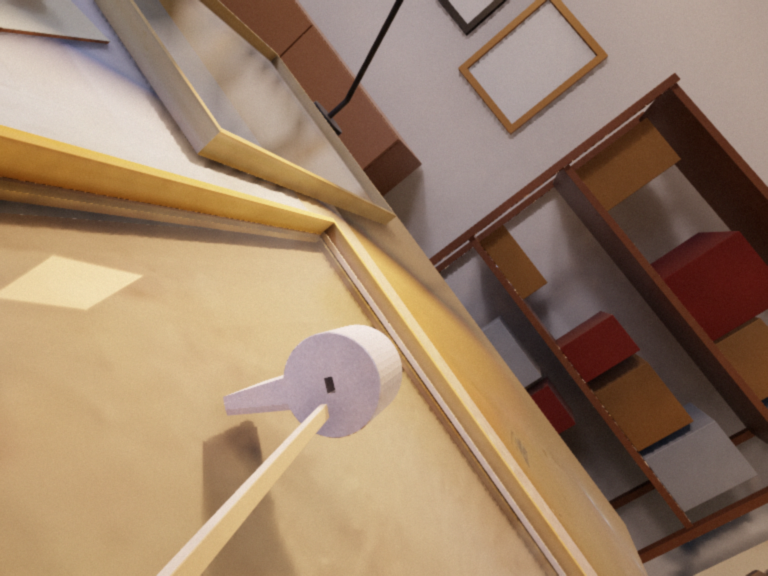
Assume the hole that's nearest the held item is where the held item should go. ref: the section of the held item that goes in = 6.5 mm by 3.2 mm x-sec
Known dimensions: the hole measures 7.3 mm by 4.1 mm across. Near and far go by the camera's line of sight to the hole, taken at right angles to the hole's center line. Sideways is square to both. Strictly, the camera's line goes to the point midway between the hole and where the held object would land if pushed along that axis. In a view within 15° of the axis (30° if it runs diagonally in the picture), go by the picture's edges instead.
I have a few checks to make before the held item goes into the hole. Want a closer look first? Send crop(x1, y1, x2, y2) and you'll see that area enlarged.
crop(290, 360, 390, 460)
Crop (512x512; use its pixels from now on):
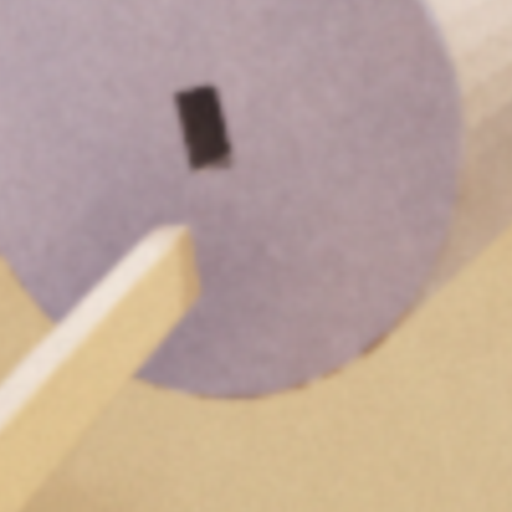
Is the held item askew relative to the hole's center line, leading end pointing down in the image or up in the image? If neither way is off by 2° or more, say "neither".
up
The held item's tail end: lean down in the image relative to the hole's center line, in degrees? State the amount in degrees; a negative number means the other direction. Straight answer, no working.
6
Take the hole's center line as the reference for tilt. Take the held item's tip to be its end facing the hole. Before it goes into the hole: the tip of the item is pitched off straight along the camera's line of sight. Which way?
Away from the lens
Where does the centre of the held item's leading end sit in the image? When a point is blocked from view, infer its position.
(176, 262)
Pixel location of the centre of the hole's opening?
(204, 129)
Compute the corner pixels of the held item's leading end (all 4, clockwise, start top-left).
(150, 229), (188, 223), (202, 295), (164, 301)
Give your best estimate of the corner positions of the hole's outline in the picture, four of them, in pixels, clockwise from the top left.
(173, 92), (215, 83), (234, 167), (192, 175)
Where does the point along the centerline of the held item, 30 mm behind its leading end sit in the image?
(60, 400)
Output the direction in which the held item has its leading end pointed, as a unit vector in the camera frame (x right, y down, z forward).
[0.14, -0.05, 0.99]
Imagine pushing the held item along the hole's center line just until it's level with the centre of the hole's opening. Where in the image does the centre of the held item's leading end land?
(247, 216)
